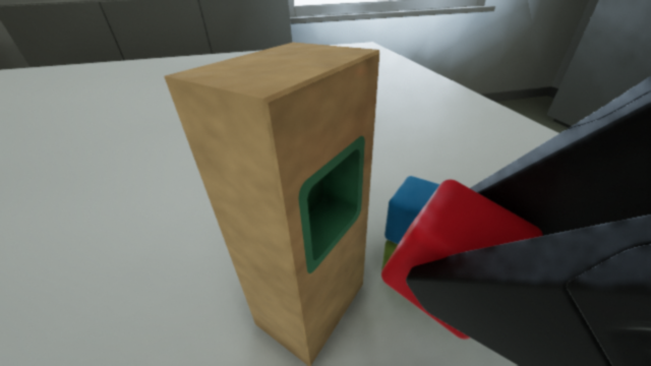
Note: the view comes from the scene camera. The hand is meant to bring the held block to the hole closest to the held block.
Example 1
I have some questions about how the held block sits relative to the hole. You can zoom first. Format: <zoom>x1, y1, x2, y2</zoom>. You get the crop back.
<zoom>230, 90, 470, 330</zoom>
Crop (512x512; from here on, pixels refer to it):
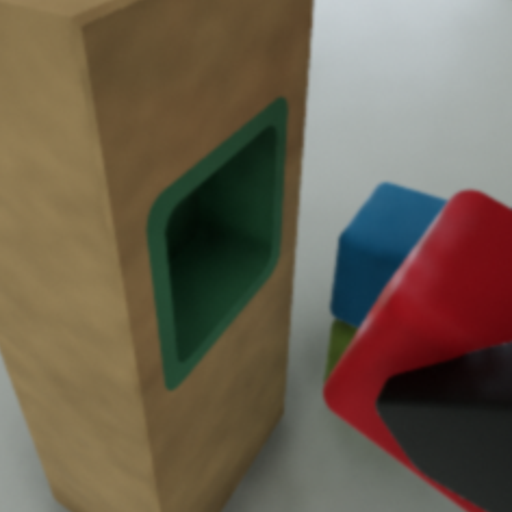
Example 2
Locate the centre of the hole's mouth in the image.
(228, 243)
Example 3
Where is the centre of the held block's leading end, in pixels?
(386, 291)
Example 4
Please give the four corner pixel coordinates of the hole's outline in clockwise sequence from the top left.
(163, 215), (277, 118), (271, 261), (178, 370)
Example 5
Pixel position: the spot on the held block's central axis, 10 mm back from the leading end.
(457, 338)
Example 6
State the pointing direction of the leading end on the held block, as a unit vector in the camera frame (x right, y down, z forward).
[-0.79, -0.53, 0.29]
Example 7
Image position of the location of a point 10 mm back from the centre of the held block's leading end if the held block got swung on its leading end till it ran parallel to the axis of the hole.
(467, 323)
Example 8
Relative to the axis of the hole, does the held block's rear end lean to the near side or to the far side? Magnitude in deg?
11.6° to the far side
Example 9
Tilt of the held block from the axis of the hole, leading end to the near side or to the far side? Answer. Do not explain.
near side
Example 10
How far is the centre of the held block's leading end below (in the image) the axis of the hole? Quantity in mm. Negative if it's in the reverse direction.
-2.0
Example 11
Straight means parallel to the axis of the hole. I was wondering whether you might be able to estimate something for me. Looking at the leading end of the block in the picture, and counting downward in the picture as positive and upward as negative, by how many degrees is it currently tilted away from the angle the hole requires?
-12.3°
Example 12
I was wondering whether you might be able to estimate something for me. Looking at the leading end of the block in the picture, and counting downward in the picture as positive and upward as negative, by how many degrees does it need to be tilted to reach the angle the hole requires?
+12.3°
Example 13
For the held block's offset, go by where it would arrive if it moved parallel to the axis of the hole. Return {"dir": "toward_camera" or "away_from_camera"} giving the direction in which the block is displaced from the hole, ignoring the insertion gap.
{"dir": "toward_camera"}
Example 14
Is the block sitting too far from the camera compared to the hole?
No
